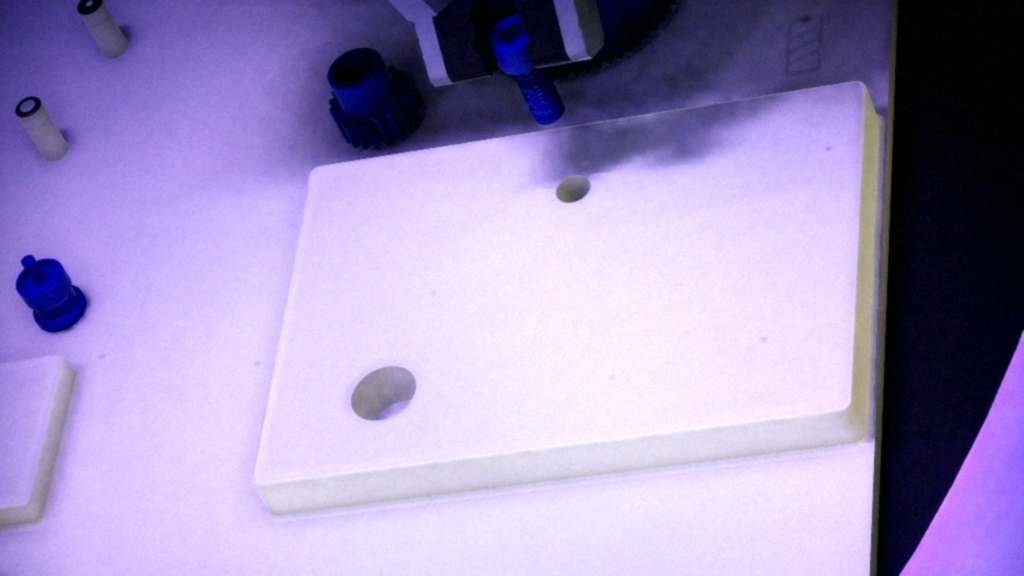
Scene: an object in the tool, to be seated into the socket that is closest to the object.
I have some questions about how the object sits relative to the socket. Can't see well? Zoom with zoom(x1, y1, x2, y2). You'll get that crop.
zoom(450, 10, 680, 240)
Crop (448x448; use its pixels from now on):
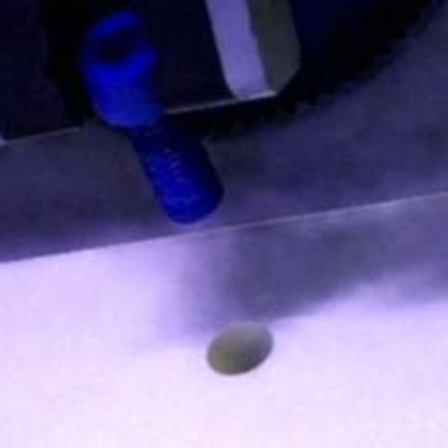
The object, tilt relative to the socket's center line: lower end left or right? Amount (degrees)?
0.7 degrees right
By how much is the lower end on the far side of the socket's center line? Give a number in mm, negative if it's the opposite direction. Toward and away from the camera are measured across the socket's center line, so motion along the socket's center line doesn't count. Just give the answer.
2.0
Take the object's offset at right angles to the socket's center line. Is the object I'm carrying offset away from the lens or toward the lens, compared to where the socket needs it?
It's offset away from the lens.
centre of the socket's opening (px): (239, 348)
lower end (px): (193, 200)
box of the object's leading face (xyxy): [162, 176, 224, 224]
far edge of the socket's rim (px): (229, 326)
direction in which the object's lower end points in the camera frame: [0.33, 0.63, 0.70]
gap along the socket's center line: 24.9 mm
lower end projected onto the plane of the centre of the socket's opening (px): (253, 329)
